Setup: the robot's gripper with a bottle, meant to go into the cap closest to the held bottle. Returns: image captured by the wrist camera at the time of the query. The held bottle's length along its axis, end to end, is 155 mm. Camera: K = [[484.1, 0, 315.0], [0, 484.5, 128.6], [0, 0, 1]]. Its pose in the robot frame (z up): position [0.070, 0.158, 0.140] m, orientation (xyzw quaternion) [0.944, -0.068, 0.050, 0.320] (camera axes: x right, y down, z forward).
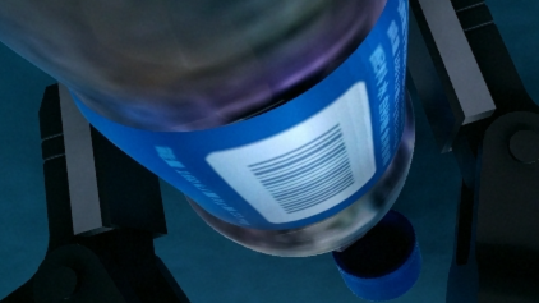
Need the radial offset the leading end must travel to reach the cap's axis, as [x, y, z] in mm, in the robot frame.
[9.4, 1.9, 1.9]

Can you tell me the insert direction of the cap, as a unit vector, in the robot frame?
[0.20, -0.98, -0.01]

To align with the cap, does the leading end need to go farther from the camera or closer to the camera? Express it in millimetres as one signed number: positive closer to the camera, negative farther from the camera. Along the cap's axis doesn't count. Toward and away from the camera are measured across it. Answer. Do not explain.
2.8

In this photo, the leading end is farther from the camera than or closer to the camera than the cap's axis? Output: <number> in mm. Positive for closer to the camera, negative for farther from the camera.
-2.8

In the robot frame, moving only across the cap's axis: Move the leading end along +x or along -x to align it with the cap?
+x

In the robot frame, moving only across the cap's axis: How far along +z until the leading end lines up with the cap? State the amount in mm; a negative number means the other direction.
1.9

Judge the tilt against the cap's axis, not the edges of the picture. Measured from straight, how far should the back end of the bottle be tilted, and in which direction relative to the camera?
19°, away from the camera

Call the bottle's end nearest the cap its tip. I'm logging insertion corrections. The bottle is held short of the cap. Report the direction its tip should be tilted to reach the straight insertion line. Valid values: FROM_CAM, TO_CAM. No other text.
TO_CAM
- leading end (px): [333, 215]
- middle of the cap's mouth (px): [372, 240]
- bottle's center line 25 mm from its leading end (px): [319, 186]
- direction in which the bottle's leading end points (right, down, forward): [0.20, 0.50, 0.84]
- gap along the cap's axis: 16.8 mm
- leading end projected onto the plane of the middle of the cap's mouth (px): [346, 244]
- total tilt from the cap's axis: 19°
